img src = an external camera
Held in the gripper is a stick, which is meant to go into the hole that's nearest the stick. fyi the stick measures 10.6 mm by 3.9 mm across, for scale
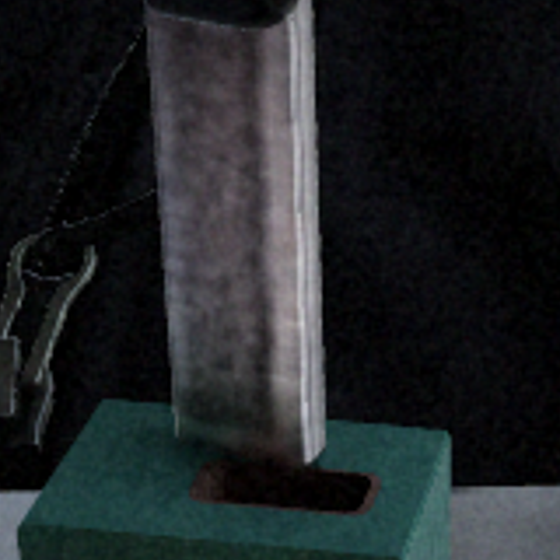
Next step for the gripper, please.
Roll the stick 11.0° counterclockwise, as seen from its top. Move the stick 0.002 m right and 0.005 m toward the camera. Then push it straight in.
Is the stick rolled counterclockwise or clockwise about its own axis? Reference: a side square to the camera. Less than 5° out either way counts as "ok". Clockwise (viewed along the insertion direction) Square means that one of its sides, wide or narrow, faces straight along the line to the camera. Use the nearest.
clockwise
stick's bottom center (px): (251, 448)
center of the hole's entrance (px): (285, 487)
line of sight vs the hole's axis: 55.0°
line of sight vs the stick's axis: 56.9°
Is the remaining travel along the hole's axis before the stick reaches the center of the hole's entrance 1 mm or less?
yes
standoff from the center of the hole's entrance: 0.000 m
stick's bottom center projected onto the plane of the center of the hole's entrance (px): (251, 450)
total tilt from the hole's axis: 0.7°
